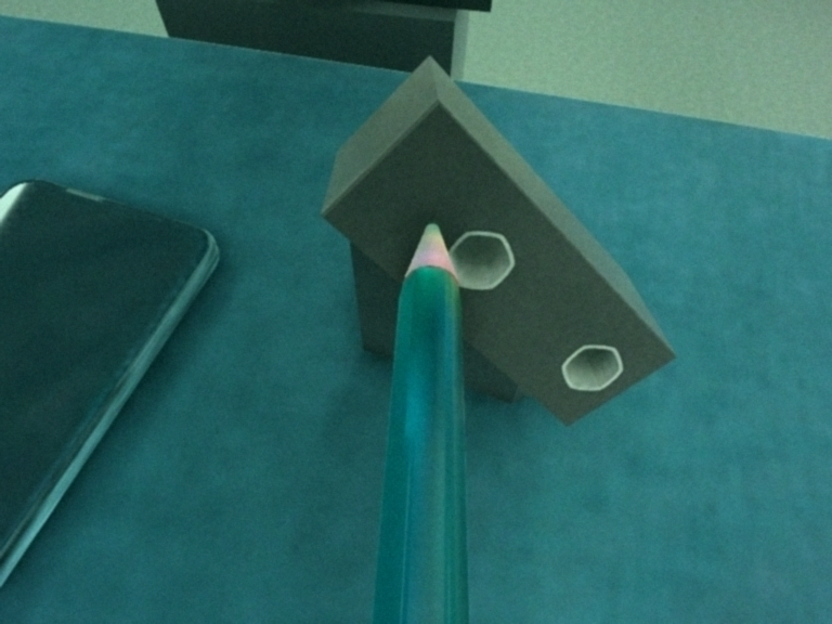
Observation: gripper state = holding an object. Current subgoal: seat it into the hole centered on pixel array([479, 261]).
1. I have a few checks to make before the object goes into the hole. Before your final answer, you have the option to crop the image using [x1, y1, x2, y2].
[260, 60, 560, 360]
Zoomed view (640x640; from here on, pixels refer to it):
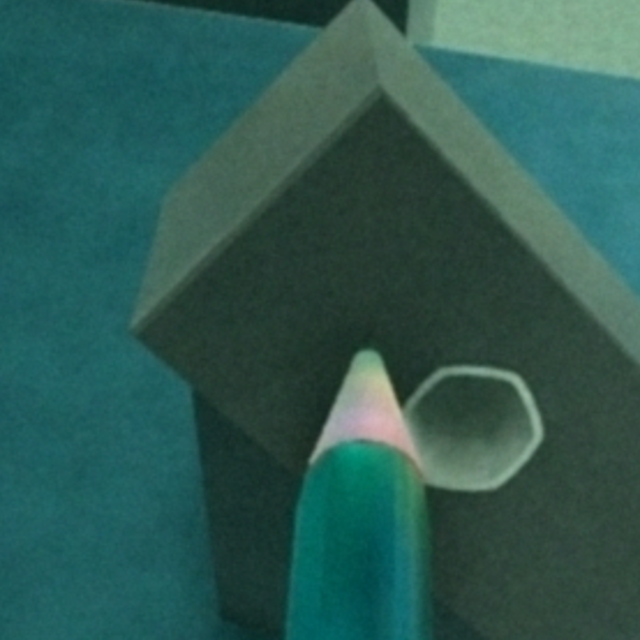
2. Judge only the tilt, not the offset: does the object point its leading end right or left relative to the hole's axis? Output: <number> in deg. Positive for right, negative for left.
5
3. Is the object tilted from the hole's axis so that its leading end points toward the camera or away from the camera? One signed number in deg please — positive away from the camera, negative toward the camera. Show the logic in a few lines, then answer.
If it were straight, the object would be seen about 25° from end-on
It's seen about 34° from end-on
Its back end leans 34 - 25 = 9° away from the camera, so its leading end points toward the camera
Answer: -9
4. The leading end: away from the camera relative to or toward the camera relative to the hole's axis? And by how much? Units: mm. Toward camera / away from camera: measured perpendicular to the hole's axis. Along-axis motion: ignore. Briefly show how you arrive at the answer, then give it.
Leading end at [368, 336], hole at [468, 430]
Gap along the axis ≈ 1.2 mm
Pushed straight in, it lands at [367, 328]
Its miss has a component of 117.4 px toward the camera
Scale that way ≈ 12.95 px/mm
Offset = 117.4 / 12.95 = 9.1 mm
Answer: 9.1 mm toward
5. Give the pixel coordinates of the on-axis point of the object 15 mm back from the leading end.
[363, 481]
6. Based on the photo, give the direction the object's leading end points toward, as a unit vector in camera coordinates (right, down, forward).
[0.04, -0.68, 0.74]
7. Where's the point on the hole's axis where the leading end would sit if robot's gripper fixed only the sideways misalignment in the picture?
[470, 438]
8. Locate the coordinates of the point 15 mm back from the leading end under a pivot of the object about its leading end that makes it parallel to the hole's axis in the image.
[379, 449]
